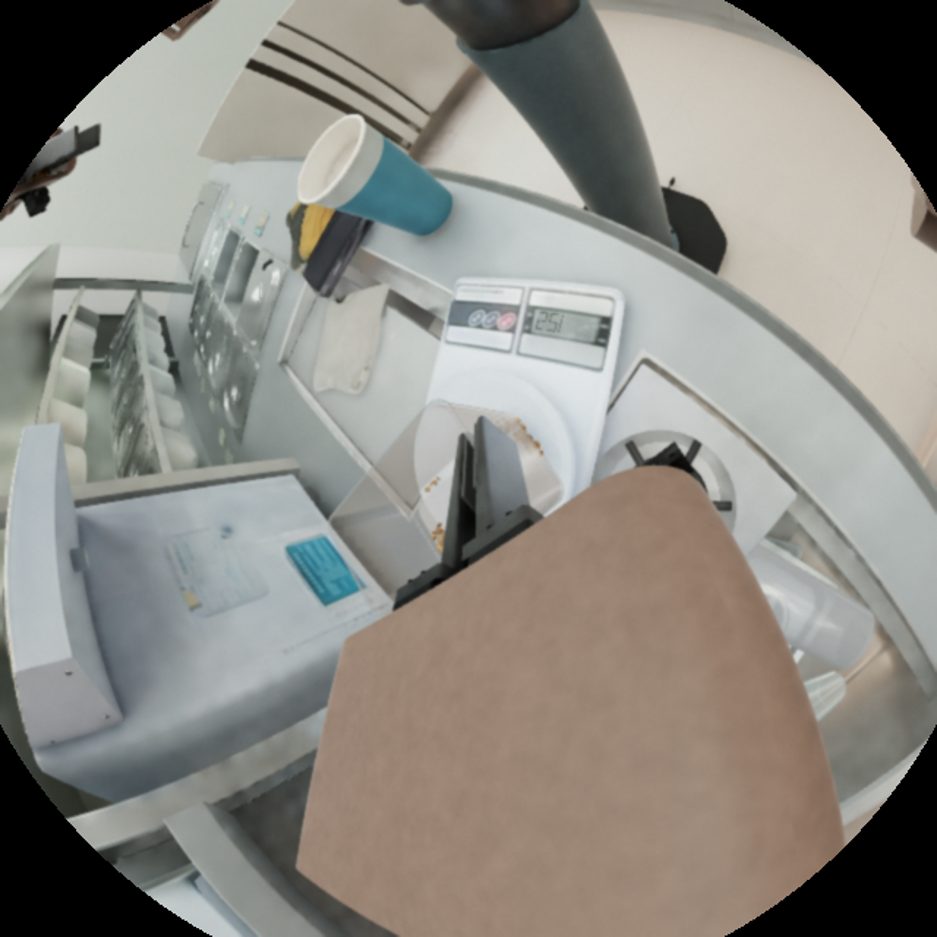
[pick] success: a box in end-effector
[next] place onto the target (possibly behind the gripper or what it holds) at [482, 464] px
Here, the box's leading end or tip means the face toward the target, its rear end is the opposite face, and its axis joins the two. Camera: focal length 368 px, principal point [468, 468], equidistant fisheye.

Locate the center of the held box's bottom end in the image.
[477, 499]
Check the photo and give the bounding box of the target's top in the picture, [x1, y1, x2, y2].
[413, 370, 571, 553]
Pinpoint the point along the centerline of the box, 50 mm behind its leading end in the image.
[435, 514]
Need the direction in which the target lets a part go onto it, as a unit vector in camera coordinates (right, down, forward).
[0.56, -0.11, 0.82]
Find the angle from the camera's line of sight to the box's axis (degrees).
34°
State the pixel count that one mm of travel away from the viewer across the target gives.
1.1
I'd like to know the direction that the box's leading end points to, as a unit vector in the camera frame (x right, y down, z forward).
[0.55, -0.12, 0.83]
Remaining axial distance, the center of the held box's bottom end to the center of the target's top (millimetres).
10 mm
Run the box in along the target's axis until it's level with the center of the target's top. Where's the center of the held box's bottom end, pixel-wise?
[484, 497]
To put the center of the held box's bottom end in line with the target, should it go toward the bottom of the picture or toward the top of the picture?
Up
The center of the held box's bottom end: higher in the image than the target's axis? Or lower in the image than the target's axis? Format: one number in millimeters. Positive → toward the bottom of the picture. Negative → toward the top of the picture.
25
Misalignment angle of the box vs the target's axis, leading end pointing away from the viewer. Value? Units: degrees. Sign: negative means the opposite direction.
0
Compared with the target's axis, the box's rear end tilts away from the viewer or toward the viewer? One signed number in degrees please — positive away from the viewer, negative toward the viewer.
0
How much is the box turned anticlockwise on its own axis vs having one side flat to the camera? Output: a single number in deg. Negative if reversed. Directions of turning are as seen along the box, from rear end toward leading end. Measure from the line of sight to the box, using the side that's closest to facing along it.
15
